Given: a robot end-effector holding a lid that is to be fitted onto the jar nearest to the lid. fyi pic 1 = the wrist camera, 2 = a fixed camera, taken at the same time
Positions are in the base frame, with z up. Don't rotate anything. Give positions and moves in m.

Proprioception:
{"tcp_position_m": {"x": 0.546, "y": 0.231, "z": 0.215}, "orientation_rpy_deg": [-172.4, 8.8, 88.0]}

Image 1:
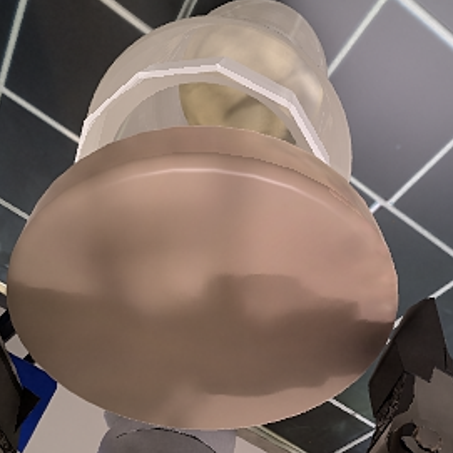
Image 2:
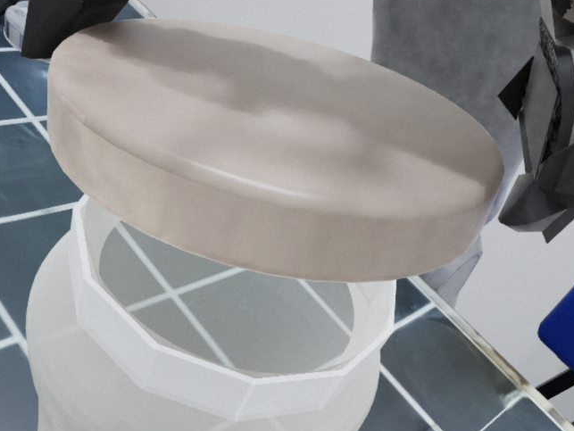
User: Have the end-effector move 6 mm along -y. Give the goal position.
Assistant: {"x": 0.546, "y": 0.225, "z": 0.215}
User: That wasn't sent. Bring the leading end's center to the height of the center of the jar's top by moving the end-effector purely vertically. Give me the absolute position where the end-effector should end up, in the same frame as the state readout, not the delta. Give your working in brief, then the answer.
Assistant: Now at {"x": 0.546, "y": 0.231, "z": 0.215}
Move by {"x": 0.000, "y": 0.000, "z": -0.010}
x: 0.546 + 0.000 = 0.546
y: 0.231 + 0.000 = 0.231
z: 0.215 - 0.010 = 0.205
Answer: {"x": 0.546, "y": 0.231, "z": 0.205}
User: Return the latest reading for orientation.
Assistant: [-172.4, 8.8, 88.0]
